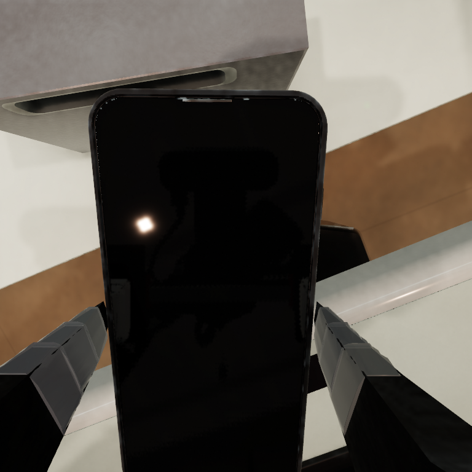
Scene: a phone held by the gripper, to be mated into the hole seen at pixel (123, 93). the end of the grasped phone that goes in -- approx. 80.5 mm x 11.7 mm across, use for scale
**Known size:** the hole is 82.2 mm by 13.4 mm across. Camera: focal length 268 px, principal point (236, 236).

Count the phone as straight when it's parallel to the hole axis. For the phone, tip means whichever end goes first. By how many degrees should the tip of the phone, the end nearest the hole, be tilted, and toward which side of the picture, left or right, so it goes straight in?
8° to the left
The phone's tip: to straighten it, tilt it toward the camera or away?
Away, by 5°.
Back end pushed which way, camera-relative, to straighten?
Toward the camera.
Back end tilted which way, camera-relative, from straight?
Away from the camera.
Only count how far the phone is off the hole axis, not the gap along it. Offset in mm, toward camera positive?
23.8 mm
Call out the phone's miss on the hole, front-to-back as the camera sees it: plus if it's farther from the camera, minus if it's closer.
-23.8 mm
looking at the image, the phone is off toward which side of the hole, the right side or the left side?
the right side
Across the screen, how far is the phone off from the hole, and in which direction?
30.3 mm to the right
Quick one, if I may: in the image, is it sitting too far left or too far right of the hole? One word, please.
right
